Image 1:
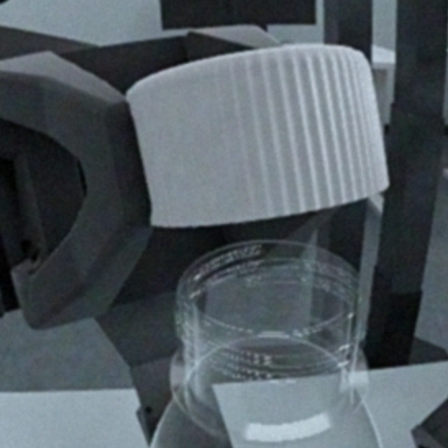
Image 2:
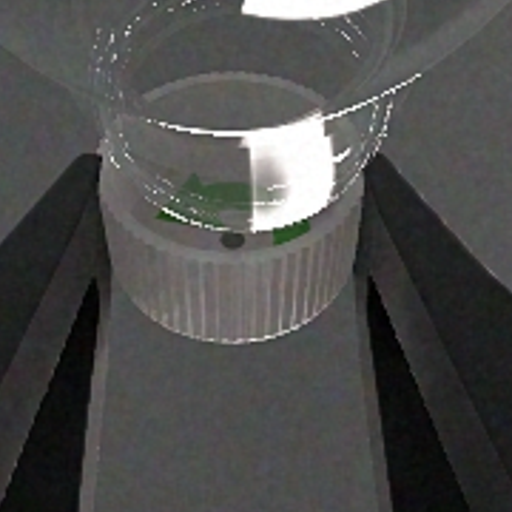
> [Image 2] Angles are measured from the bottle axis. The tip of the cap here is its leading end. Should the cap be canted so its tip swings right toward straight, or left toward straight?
Left

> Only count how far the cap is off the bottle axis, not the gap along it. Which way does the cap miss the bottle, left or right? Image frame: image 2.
left

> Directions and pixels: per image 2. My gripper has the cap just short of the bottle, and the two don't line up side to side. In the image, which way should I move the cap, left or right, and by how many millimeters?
Right, 1.5 mm

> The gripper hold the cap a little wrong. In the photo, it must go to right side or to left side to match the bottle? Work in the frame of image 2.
Right side

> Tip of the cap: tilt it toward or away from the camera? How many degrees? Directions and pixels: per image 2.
Toward, 17°

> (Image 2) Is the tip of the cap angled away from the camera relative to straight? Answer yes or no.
yes

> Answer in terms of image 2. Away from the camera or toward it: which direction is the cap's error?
Away from the camera.
